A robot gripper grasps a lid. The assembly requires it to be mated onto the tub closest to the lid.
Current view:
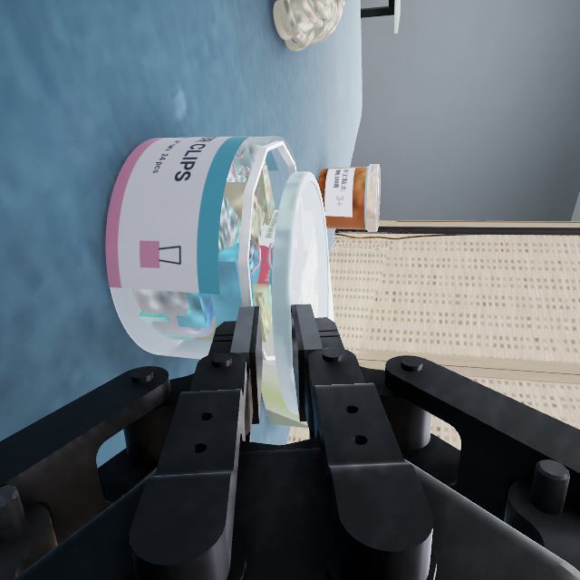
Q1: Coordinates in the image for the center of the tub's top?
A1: (282, 255)
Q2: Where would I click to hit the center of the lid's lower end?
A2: (300, 292)
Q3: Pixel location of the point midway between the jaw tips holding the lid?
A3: (276, 340)
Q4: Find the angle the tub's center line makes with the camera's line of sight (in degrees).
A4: 76°
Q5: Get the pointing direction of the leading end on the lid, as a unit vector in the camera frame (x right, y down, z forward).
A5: [-0.98, 0.00, 0.21]
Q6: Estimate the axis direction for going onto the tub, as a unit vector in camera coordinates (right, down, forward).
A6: [-0.97, -0.04, 0.23]
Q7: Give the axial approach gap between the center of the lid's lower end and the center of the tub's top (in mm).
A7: 8.9 mm
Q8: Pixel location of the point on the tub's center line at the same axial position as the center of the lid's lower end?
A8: (302, 256)
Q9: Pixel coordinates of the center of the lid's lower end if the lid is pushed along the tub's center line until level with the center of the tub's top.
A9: (281, 292)
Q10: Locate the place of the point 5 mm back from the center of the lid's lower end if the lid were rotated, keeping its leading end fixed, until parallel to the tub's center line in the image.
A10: (312, 293)
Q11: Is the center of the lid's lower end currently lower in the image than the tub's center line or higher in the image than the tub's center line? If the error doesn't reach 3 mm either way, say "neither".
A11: lower
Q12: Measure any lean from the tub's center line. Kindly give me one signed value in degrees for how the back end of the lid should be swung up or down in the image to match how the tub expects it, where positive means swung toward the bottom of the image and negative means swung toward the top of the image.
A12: +2°
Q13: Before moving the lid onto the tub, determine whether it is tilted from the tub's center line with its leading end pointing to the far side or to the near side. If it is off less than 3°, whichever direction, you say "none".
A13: none
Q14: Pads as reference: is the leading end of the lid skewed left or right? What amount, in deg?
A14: left, 76°
